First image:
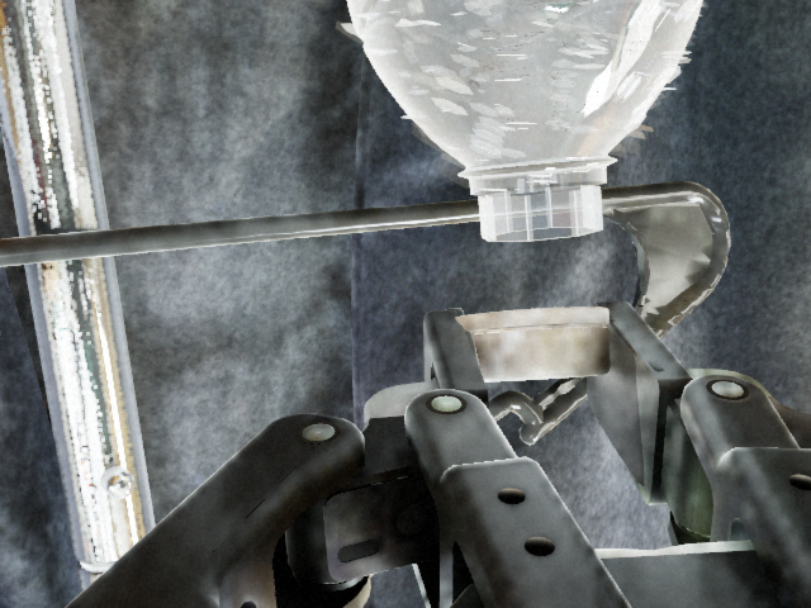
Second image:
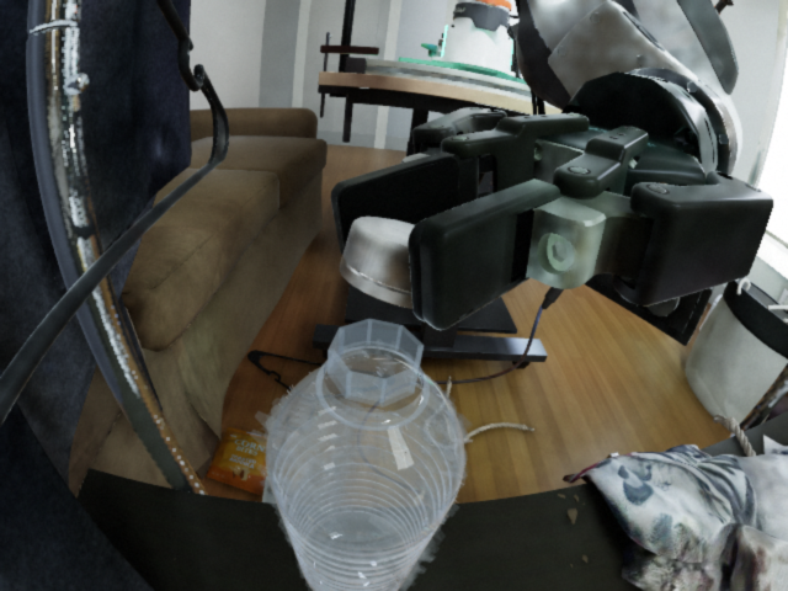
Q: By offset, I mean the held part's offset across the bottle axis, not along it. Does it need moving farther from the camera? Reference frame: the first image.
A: Yes.
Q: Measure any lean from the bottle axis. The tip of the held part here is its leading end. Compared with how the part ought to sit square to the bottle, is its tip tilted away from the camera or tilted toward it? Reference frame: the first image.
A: Away from the camera
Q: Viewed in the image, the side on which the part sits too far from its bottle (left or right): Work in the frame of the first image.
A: Left
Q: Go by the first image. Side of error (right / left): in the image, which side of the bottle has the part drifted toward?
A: Left
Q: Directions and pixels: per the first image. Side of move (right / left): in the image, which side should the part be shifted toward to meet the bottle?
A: Right
